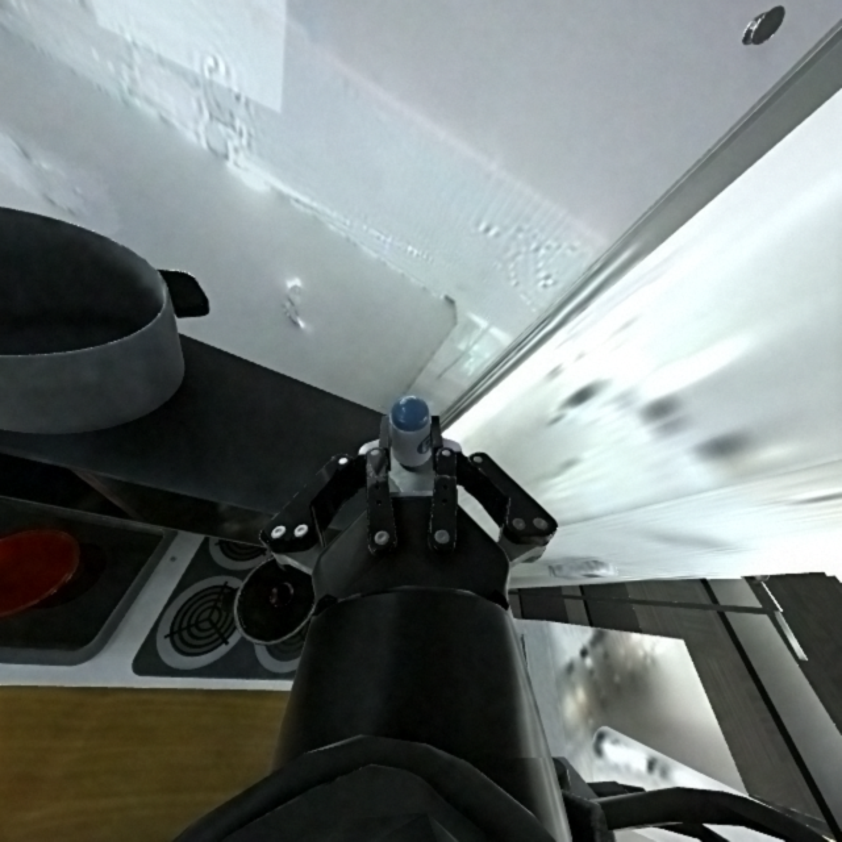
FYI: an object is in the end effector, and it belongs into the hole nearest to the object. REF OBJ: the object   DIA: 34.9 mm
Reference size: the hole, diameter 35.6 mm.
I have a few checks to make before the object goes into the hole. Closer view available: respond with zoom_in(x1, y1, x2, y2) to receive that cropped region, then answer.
zoom_in(340, 360, 480, 500)
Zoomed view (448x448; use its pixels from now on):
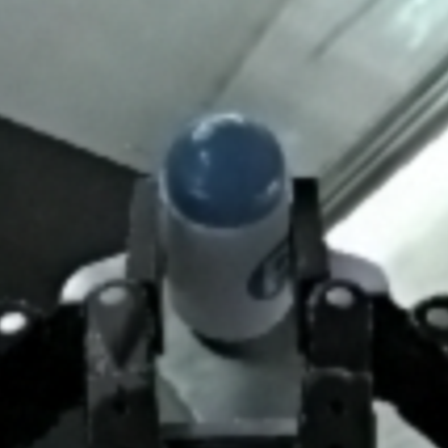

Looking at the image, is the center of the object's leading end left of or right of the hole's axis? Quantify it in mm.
Left, 5 mm

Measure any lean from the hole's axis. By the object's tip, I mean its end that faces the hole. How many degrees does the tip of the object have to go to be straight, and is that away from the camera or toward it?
6°, toward the camera

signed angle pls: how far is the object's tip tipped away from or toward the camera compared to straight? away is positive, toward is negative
+6°

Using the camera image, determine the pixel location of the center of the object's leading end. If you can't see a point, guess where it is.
[231, 285]

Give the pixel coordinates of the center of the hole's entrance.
[249, 305]

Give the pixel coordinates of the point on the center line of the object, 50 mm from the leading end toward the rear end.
[225, 165]

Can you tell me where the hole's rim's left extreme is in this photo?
[184, 305]

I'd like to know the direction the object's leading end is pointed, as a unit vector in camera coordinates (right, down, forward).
[0.00, 0.62, 0.79]

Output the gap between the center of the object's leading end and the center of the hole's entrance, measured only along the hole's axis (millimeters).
6 mm

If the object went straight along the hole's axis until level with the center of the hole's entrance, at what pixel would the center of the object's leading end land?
[231, 299]

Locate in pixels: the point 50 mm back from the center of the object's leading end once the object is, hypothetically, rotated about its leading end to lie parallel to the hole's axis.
[228, 149]

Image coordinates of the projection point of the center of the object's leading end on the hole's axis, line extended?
[249, 291]
